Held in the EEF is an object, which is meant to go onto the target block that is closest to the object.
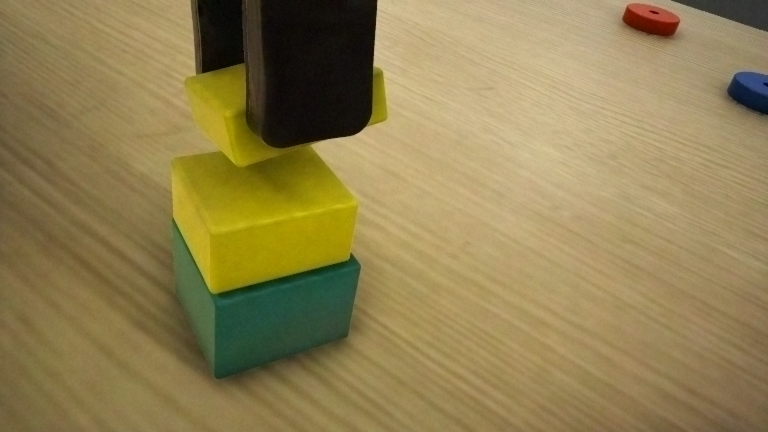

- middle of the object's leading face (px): (289, 124)
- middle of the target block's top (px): (264, 178)
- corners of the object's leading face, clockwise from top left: (195, 127), (329, 88), (390, 121), (238, 170)

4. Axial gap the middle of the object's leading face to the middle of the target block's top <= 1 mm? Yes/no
no
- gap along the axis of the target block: 12.2 mm
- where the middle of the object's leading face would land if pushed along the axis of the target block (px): (285, 173)

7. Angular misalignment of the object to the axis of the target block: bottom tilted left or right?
right

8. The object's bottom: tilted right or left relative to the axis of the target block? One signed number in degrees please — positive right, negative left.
15

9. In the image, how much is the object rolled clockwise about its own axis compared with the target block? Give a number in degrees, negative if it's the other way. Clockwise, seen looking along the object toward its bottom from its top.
0

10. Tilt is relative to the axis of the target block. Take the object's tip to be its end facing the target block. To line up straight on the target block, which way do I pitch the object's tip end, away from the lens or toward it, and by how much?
Away from the lens, 7°

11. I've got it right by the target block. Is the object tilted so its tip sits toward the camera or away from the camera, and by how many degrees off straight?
Tip toward the camera, 7°

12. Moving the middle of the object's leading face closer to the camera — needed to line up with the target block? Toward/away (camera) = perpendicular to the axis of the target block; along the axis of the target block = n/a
yes

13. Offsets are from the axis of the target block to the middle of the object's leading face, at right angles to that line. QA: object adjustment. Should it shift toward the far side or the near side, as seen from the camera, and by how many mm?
Near side, 2.4 mm
